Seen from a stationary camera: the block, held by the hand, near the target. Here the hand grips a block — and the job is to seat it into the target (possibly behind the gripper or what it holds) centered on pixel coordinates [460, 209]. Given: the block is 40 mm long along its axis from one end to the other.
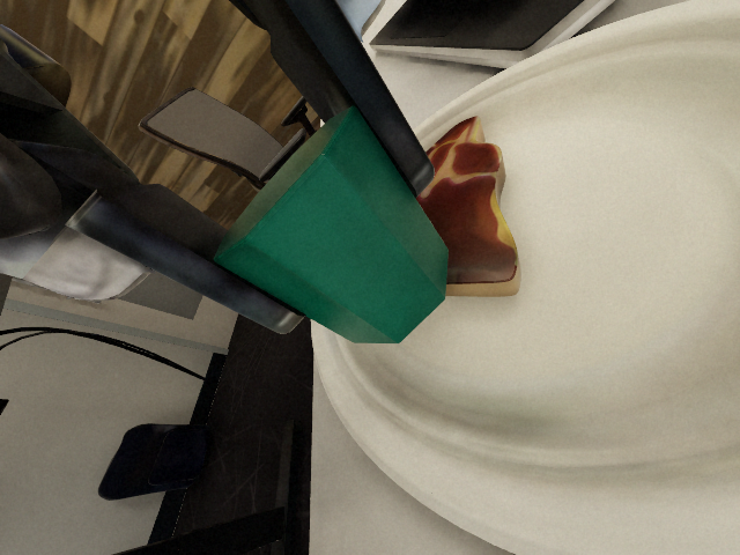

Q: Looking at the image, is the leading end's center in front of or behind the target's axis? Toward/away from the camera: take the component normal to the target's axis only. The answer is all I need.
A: in front
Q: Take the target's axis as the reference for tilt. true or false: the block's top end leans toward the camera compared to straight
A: false
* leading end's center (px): [388, 284]
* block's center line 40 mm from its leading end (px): [278, 182]
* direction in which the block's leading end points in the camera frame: [0.60, 0.54, 0.59]
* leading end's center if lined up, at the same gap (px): [453, 195]
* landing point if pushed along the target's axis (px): [399, 293]
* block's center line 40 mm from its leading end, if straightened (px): [273, 193]
